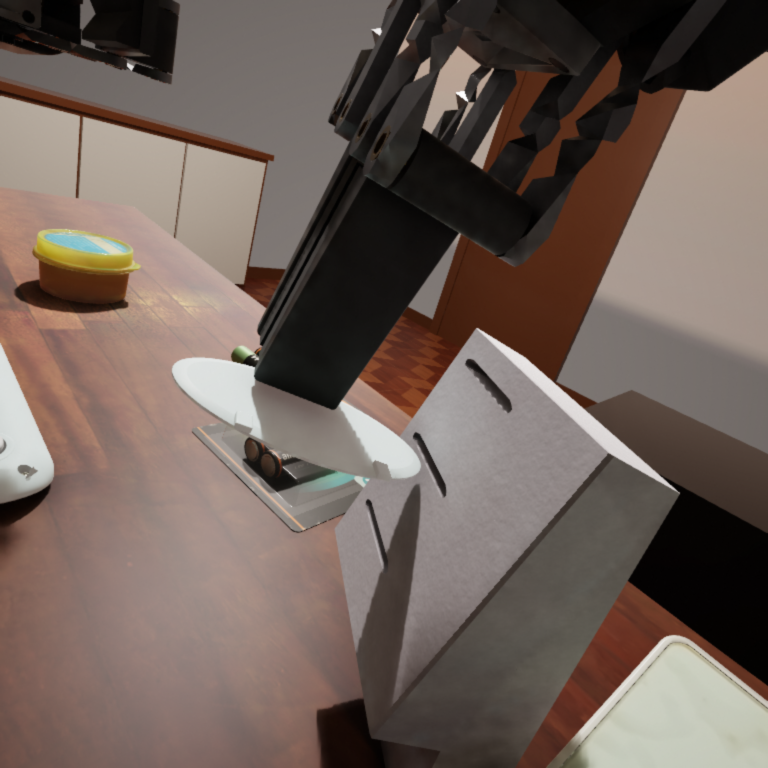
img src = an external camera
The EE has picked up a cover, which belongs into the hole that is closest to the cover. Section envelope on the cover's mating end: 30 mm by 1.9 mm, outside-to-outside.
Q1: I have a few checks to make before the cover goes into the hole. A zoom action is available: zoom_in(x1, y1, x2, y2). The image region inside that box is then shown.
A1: zoom_in(130, 140, 540, 550)
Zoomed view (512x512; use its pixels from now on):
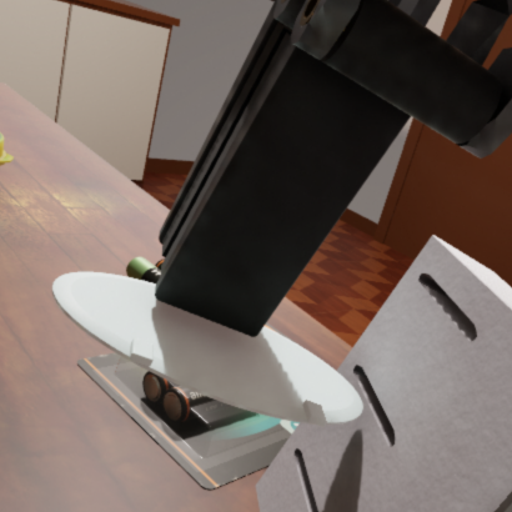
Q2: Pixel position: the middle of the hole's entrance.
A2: [373, 401]
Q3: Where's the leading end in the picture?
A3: [360, 400]
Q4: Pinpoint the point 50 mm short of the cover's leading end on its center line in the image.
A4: [149, 320]
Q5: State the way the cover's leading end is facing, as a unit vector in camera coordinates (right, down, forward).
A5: [0.85, 0.37, 0.38]
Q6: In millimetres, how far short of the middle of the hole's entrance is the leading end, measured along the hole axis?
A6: 1.8 mm
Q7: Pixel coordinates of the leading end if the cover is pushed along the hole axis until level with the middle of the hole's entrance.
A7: [366, 402]
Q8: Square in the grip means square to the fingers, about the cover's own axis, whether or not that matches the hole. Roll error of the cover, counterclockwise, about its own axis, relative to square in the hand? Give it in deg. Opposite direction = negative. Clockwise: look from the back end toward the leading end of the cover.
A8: 6
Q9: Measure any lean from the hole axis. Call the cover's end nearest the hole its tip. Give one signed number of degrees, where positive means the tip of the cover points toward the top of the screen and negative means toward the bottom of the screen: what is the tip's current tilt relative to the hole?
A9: 3
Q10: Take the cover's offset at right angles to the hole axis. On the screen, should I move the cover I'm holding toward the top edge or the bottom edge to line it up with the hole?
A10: top
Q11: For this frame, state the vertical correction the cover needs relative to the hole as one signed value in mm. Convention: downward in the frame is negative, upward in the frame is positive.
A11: +0.9 mm
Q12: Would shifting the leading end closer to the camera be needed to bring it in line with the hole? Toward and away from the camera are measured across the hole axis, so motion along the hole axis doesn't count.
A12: Yes
